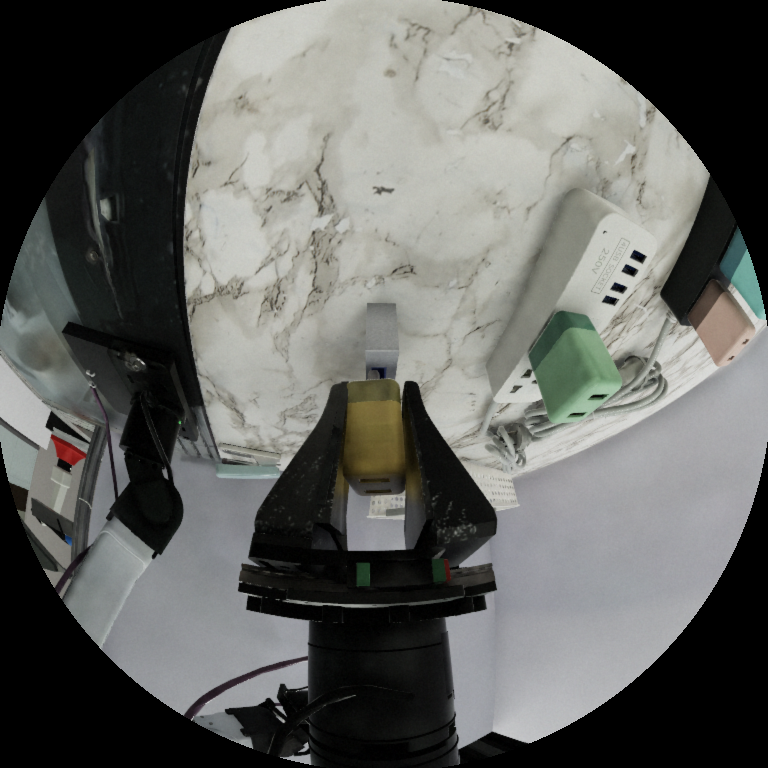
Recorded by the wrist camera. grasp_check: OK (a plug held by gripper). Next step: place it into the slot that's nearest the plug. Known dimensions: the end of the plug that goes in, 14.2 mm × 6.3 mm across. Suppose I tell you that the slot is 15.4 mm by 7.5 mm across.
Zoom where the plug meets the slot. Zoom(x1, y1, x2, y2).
zoom(320, 370, 440, 490)
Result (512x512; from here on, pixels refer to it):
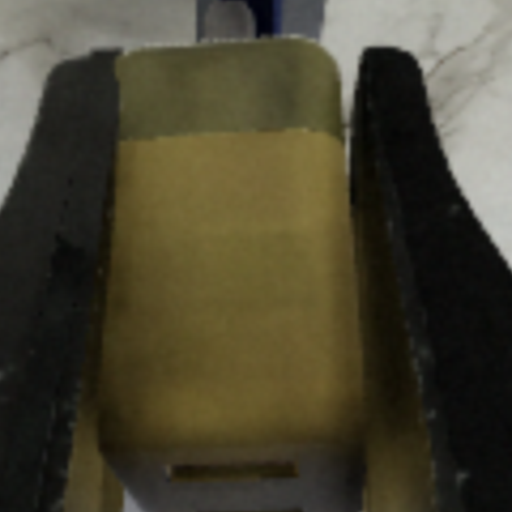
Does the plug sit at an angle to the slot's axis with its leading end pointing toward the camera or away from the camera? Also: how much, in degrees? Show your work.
If it were straight, the plug would be seen about 56° from end-on
It's seen about 51° from end-on
Its back end leans 56 - 51 = 5° toward the camera, so its leading end points away from the camera
Answer: Away, 5 degrees
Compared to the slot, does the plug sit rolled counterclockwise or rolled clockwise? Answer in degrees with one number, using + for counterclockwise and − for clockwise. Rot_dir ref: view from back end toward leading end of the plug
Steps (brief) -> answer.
Across its leading end, its midline runs from x=214, y=35 to x=253, y=32
Matched to the slot, that would run from x=213, y=34 to x=253, y=34
So it's rolled about 7° counterclockwise
Answer: 7
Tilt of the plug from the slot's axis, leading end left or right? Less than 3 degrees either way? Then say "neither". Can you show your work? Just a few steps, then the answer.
Leading end at x=233, y=34
50 mm back along its center line: x=238, y=391
If it were straight, that would be at x=235, y=404
The difference has a component of 3.5 px right
At about 9.05 px/mm, that's 3.5 / 9.05 = 0.4 mm
Its back end leans asin(0.4 / 50) = 0° that way
Answer: neither
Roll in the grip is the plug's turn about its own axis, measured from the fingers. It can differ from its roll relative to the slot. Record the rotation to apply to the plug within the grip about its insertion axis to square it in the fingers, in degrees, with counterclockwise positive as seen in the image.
-6°
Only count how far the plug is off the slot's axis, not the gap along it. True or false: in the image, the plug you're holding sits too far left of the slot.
True
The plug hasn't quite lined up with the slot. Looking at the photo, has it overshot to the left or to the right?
It has overshot to the left.
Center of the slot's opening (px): x=249, y=26
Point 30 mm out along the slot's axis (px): x=252, y=234
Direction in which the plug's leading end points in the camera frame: [-0.03, -0.79, 0.61]
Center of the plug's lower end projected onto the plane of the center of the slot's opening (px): x=233, y=27
